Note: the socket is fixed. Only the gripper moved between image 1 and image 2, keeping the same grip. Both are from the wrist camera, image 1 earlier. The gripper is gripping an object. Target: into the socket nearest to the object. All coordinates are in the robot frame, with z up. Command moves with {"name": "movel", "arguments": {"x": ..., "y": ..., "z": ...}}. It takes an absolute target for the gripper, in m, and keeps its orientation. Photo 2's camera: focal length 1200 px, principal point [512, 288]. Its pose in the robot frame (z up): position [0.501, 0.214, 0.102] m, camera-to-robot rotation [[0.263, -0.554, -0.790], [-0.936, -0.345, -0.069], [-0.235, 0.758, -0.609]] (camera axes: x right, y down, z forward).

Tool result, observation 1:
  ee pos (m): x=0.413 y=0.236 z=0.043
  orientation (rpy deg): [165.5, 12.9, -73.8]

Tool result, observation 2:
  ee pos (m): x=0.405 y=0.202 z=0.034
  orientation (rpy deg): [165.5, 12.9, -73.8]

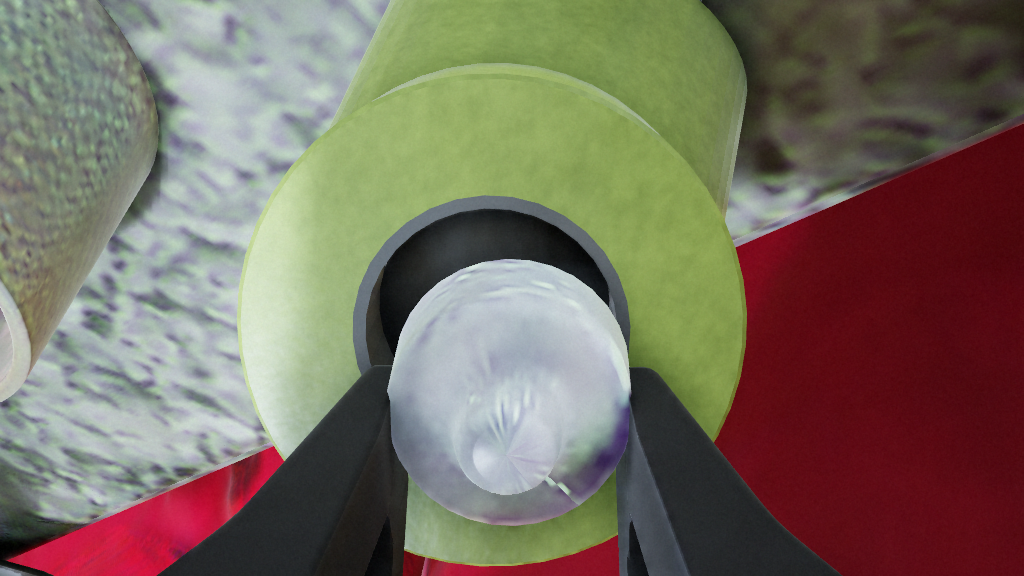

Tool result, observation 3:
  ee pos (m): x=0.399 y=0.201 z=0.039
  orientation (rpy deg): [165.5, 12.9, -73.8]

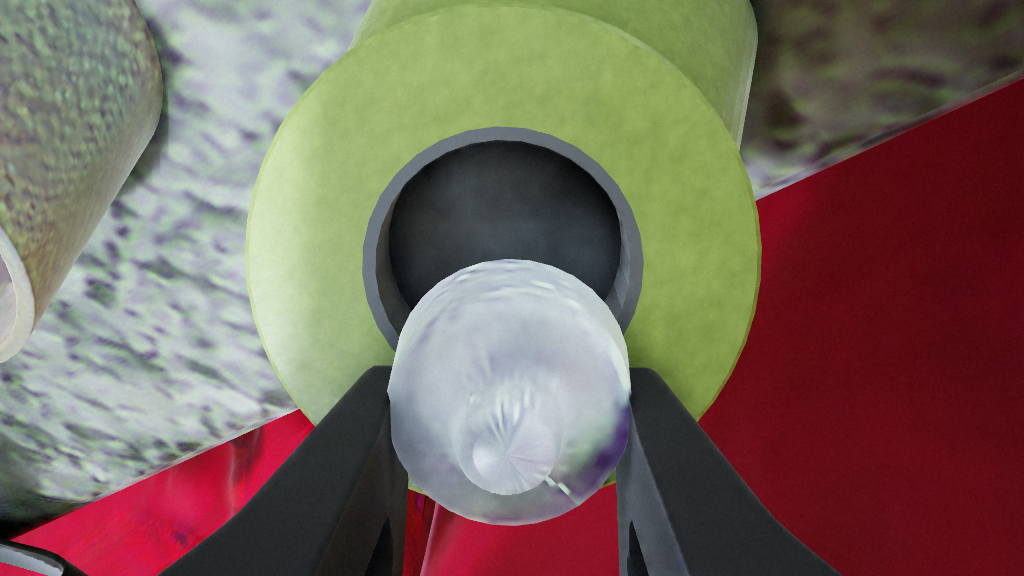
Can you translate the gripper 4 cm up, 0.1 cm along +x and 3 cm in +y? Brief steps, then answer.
Now at x=0.399 y=0.201 z=0.039
Move by x=0.001 y=0.030 z=0.040
x: 0.399 + 0.001 = 0.400
y: 0.201 + 0.030 = 0.231
z: 0.039 + 0.040 = 0.079
=> {"name": "movel", "arguments": {"x": 0.400, "y": 0.231, "z": 0.079}}
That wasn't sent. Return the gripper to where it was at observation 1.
{"name": "movel", "arguments": {"x": 0.413, "y": 0.236, "z": 0.043}}
